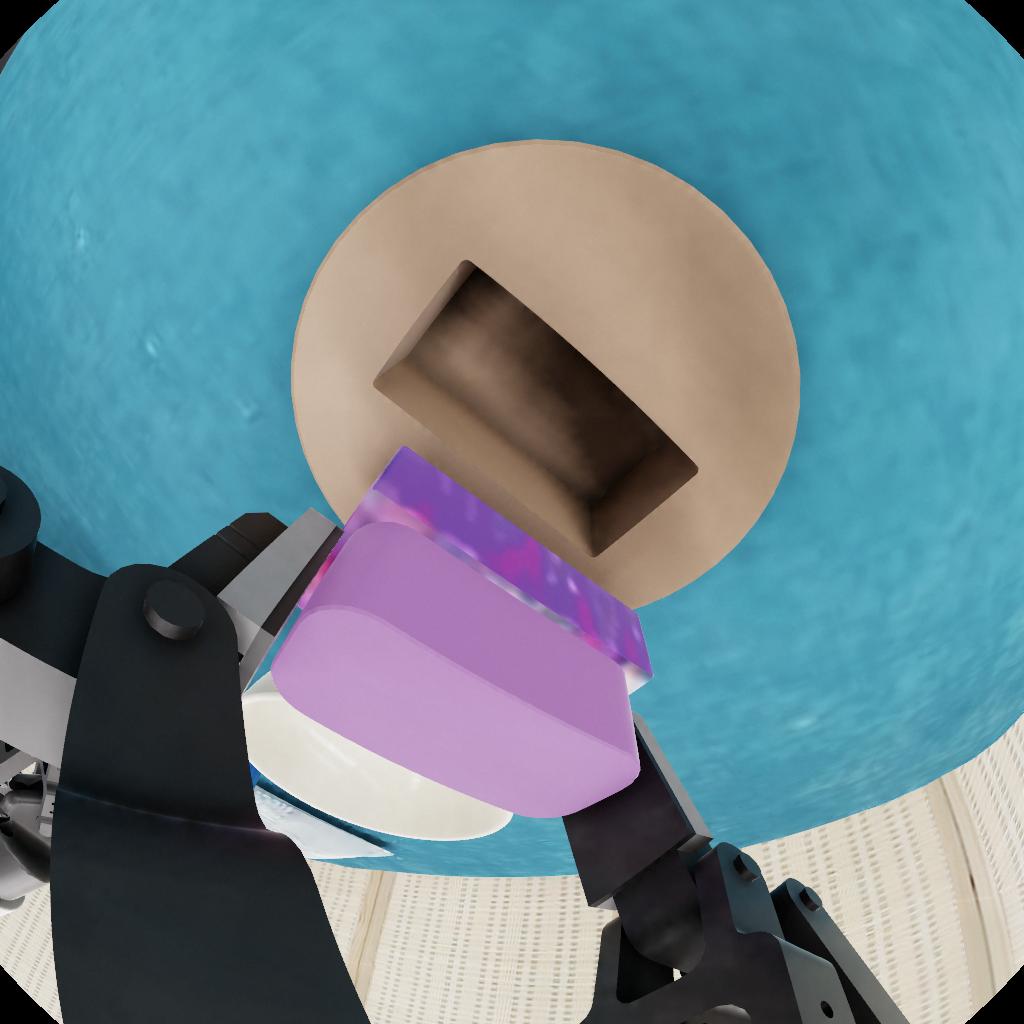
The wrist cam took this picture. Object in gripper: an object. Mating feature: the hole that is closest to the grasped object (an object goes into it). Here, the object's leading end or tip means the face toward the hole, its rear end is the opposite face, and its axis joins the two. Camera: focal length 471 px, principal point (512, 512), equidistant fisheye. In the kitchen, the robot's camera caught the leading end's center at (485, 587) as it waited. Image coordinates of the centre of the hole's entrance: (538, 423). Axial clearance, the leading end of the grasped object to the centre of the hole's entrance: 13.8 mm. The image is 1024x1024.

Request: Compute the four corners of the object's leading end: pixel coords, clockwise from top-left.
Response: (403, 443), (640, 616), (547, 688), (328, 552)
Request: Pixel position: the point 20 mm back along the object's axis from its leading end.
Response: (475, 655)
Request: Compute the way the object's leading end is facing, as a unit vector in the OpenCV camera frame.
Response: [0.05, -0.47, 0.88]
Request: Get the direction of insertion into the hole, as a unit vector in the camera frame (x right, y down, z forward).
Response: [0.11, -0.53, 0.84]
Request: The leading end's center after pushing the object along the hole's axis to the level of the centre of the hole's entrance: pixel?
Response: (494, 548)
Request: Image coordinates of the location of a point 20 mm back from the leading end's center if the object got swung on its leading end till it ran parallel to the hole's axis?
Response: (468, 659)
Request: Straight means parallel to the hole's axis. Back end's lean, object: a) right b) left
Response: a
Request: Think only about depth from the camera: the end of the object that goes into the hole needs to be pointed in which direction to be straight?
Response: Toward the camera
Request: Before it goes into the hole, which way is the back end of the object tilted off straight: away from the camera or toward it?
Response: The back end is tilted 5° toward the camera.
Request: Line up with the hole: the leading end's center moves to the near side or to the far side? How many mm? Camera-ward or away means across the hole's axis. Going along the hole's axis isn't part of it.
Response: 32.4 mm to the near side
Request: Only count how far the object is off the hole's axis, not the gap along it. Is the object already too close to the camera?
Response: No
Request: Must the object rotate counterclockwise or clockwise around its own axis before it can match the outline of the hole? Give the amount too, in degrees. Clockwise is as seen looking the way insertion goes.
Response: 1° clockwise
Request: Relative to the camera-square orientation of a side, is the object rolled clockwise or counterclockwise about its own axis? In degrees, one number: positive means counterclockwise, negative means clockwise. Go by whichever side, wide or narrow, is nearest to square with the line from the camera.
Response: -30
